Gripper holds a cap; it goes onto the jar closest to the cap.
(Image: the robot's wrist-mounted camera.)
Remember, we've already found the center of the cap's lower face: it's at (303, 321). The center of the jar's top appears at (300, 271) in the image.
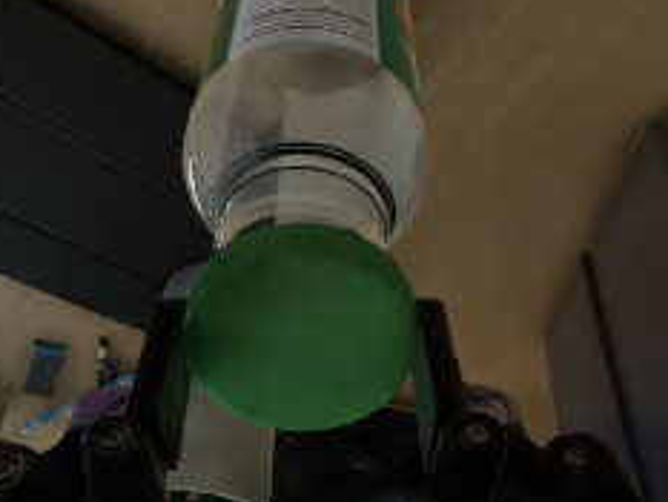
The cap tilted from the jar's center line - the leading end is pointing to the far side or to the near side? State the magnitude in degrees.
Far side, 14°
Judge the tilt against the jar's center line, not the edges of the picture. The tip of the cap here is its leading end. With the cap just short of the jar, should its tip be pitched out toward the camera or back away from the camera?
Out toward the camera
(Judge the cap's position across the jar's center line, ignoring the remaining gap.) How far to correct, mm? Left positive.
1.4 mm
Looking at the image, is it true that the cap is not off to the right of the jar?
No
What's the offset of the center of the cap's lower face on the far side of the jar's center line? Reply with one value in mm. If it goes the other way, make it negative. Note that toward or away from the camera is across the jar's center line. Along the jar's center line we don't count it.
-3.1
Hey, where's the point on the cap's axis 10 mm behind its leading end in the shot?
(302, 347)
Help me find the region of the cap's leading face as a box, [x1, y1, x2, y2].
[187, 222, 416, 402]
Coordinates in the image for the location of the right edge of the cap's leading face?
(415, 327)
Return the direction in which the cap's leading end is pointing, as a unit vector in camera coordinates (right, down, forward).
[-0.03, -0.58, 0.81]
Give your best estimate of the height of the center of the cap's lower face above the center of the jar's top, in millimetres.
20.2 mm
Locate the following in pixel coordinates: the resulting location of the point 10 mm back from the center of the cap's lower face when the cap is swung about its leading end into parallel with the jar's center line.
(301, 353)
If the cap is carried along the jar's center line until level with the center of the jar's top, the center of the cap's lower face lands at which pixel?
(306, 264)
